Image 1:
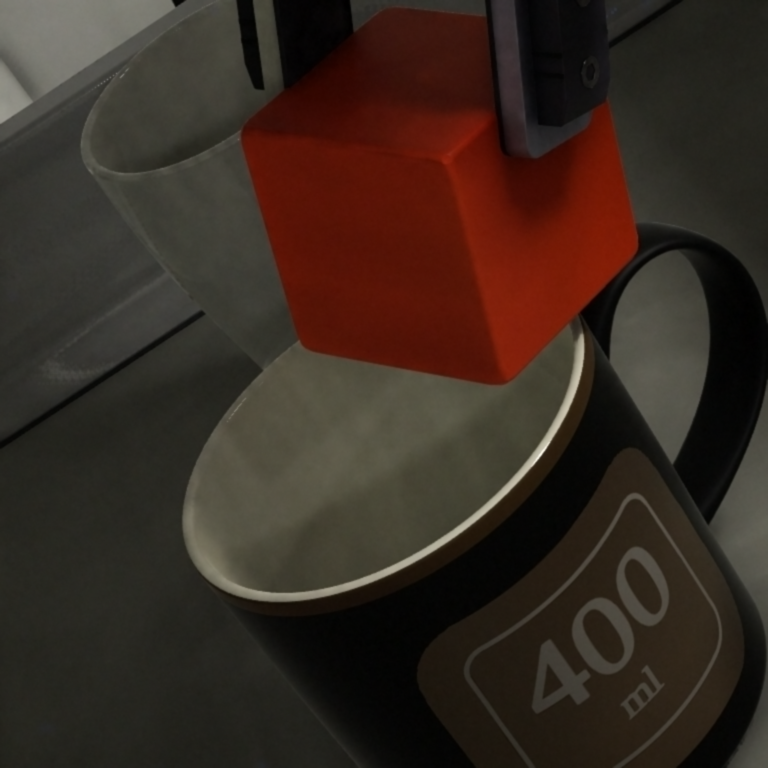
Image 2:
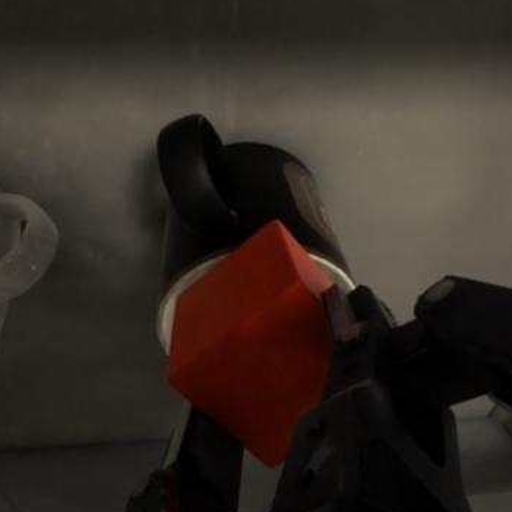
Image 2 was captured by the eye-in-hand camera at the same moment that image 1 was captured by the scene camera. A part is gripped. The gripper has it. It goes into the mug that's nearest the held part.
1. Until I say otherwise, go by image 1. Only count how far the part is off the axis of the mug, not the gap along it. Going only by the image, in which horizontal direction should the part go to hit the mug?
Leftward
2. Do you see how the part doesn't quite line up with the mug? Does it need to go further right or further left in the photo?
It needs to go further left.
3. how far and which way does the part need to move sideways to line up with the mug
29 mm left
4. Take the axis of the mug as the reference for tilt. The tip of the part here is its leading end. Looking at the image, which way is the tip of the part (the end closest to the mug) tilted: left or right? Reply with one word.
left
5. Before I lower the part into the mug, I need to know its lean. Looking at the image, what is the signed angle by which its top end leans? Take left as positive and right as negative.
-16.3°
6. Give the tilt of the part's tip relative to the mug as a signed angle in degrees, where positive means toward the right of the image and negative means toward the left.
-16.3°
